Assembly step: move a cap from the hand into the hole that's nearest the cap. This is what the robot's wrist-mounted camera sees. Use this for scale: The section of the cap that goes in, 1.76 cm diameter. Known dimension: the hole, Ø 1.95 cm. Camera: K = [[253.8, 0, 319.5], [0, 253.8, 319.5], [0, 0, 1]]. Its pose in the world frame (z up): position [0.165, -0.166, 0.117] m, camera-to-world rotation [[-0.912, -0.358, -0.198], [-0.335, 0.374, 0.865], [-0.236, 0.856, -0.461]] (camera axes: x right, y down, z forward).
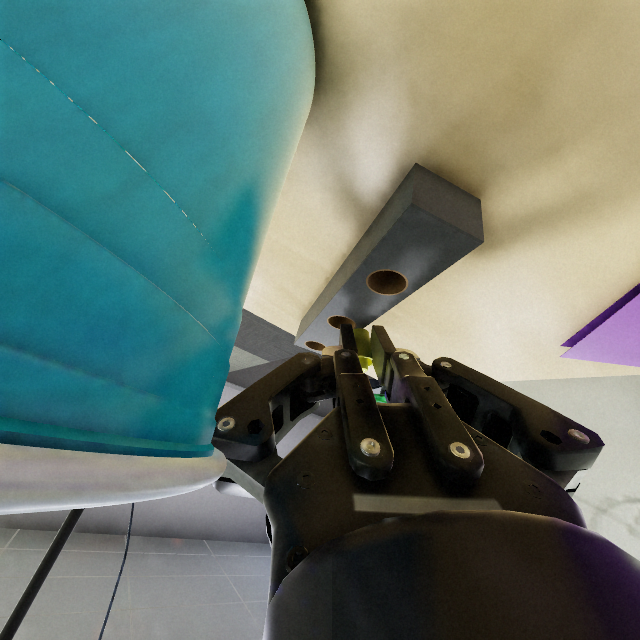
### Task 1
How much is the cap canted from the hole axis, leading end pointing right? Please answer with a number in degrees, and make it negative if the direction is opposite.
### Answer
-12.1

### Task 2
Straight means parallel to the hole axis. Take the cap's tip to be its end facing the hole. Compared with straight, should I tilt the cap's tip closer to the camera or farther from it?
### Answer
Closer to the camera.

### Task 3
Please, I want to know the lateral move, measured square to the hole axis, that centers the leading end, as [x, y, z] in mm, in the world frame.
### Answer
[13.2, 2.7, 0.0]

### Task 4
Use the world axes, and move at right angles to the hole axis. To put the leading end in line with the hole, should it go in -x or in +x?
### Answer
+x

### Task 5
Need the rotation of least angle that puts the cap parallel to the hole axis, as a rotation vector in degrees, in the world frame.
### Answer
[-11, 9, 0]

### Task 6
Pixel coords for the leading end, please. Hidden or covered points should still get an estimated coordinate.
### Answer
[358, 333]

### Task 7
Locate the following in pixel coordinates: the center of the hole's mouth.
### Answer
[341, 323]

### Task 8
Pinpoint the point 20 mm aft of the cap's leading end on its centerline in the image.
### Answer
[360, 359]

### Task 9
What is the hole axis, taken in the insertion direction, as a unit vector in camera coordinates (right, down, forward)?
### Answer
[0.24, -0.86, 0.46]

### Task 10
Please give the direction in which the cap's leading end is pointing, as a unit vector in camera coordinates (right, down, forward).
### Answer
[0.03, -0.82, 0.57]

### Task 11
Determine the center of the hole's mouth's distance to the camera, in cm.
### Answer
18.2 cm

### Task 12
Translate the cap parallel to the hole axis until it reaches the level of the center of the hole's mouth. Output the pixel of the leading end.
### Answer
[359, 328]
